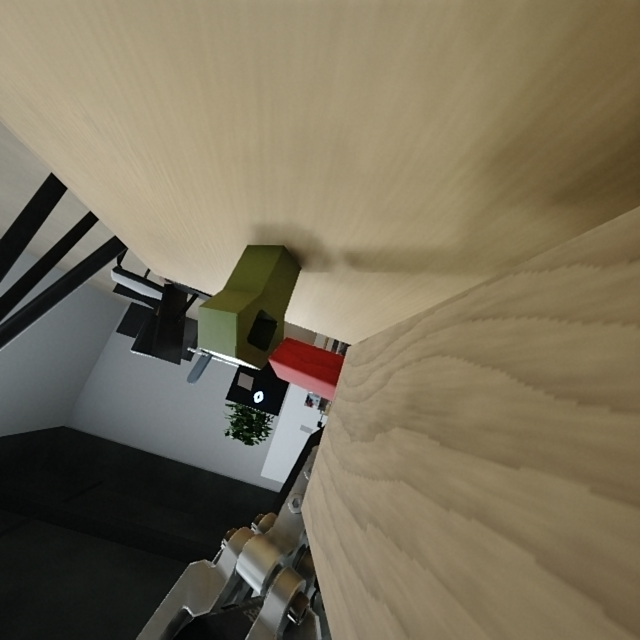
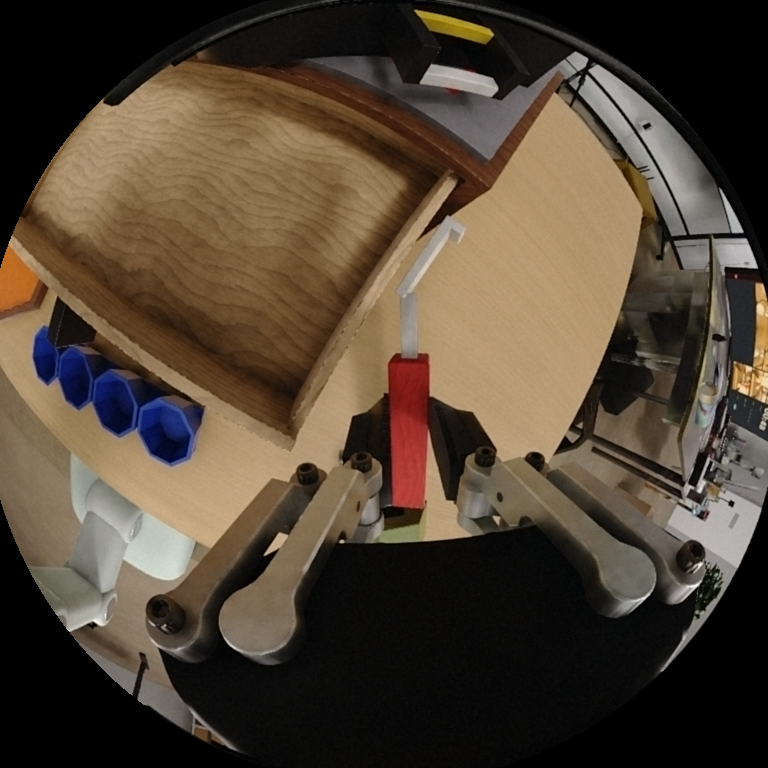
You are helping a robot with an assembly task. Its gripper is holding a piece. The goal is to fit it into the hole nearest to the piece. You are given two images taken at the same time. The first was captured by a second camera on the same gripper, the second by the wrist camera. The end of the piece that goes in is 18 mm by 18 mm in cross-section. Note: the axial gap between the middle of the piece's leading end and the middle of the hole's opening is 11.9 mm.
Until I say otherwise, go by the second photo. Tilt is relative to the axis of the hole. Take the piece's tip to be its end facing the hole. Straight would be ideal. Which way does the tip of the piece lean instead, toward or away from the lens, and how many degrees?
Away from the lens, 6°

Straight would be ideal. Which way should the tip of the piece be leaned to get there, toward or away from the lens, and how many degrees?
Toward the lens, 6°

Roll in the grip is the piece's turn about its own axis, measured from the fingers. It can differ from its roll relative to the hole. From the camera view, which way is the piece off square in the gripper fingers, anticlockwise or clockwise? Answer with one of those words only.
clockwise

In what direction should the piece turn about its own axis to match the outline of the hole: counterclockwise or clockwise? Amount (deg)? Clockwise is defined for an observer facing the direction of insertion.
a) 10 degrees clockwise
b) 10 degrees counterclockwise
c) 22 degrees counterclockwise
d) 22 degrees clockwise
c

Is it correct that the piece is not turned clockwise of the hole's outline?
No

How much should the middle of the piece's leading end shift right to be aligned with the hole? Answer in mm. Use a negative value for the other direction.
-11

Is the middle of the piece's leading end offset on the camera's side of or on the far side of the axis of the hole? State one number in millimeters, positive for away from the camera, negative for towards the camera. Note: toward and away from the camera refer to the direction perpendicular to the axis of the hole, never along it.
-8

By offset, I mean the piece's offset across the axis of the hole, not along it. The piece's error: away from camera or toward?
Toward the camera.
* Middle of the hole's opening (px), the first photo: [263, 331]
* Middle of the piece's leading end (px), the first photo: [281, 356]
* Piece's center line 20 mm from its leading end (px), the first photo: [309, 367]
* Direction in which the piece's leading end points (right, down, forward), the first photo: [-0.83, -0.23, 0.51]
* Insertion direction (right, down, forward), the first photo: [-0.87, -0.15, 0.47]
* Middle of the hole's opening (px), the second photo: [391, 506]
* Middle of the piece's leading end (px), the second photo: [409, 498]
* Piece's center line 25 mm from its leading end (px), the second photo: [410, 463]
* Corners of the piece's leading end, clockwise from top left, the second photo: [396, 487], [425, 489], [424, 510], [391, 507]
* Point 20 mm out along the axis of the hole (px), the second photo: [390, 480]
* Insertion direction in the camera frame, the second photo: [0.04, 0.97, 0.22]
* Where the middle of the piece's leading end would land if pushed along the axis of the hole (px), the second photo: [409, 513]
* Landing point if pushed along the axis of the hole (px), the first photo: [265, 352]

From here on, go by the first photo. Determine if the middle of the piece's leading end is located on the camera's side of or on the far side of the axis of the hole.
Far side

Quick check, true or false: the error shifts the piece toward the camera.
False
